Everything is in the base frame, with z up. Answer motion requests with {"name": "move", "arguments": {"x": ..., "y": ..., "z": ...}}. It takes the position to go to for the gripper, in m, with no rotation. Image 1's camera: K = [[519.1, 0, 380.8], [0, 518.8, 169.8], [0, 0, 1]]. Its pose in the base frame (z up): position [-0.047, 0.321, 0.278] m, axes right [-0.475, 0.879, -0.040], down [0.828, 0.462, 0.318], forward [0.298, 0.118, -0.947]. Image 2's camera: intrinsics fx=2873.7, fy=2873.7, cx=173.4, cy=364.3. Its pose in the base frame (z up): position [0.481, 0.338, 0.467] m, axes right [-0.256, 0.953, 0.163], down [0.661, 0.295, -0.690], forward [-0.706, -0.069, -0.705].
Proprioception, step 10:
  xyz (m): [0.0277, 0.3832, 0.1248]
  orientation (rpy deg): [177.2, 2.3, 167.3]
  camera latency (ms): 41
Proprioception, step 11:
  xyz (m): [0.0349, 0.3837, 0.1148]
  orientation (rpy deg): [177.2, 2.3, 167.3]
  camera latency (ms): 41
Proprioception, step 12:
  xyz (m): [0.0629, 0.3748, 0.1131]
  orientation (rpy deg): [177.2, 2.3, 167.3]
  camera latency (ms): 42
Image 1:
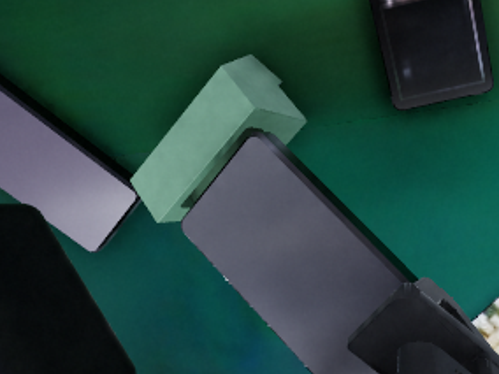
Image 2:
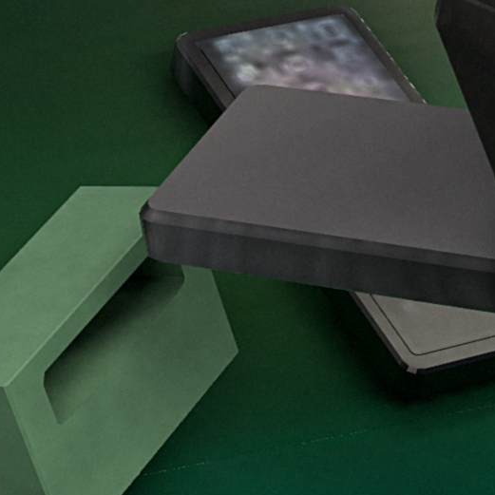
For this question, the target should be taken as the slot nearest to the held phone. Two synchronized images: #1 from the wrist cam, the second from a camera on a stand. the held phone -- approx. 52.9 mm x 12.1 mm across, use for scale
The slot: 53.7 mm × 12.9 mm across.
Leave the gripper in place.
{"name": "move", "arguments": {"x": 0.0629, "y": 0.3748, "z": 0.1131}}

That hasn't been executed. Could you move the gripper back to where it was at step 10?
{"name": "move", "arguments": {"x": 0.0277, "y": 0.3832, "z": 0.1248}}
